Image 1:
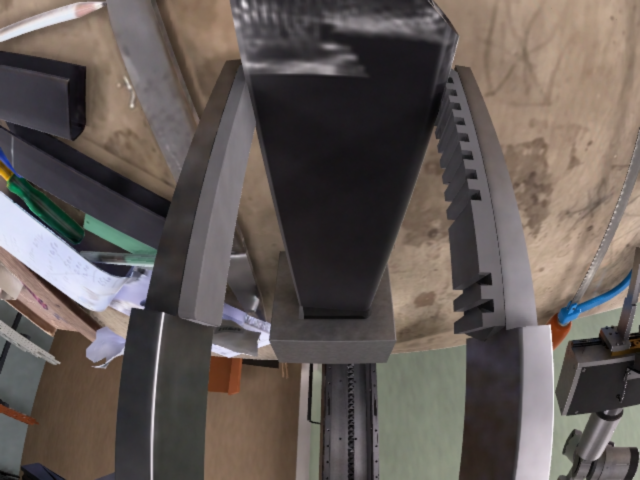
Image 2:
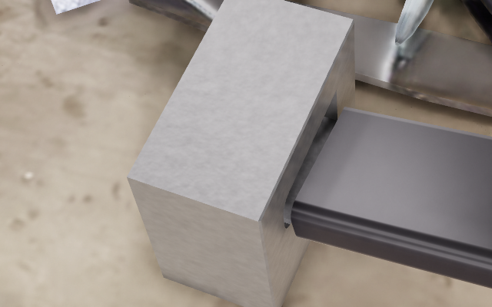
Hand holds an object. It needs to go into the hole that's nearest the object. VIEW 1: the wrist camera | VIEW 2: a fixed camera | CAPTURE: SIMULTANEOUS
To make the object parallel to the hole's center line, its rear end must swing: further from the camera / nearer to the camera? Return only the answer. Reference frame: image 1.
further
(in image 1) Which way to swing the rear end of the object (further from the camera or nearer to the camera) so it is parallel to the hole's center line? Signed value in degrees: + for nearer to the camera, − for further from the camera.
-10.9
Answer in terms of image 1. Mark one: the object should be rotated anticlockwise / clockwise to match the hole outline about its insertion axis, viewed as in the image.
anticlockwise
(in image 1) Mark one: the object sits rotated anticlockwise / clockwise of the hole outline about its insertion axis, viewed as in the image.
clockwise
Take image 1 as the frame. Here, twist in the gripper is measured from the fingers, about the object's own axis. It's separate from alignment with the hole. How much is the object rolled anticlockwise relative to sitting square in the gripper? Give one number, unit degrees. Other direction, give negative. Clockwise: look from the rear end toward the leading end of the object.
-1.7
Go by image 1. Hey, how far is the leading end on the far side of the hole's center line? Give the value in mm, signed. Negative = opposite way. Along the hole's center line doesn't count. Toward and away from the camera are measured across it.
5.0
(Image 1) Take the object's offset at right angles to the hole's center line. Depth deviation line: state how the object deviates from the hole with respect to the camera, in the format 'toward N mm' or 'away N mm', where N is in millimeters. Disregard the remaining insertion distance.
away 5.0 mm
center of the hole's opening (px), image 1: (335, 306)
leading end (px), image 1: (336, 296)
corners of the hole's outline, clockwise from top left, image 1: (300, 294), (370, 294), (372, 318), (298, 319)
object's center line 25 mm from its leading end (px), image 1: (337, 281)
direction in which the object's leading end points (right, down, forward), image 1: [0.02, 0.49, 0.87]
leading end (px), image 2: (321, 174)
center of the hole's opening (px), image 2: (311, 161)
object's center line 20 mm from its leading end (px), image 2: (383, 188)
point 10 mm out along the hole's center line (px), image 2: (342, 171)
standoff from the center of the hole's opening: 3.4 mm
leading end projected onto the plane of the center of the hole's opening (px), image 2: (311, 170)
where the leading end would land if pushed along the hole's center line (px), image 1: (336, 299)
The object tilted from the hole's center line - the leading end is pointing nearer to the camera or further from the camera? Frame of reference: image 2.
further
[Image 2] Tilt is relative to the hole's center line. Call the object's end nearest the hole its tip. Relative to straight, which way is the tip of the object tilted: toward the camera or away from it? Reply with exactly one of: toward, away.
away
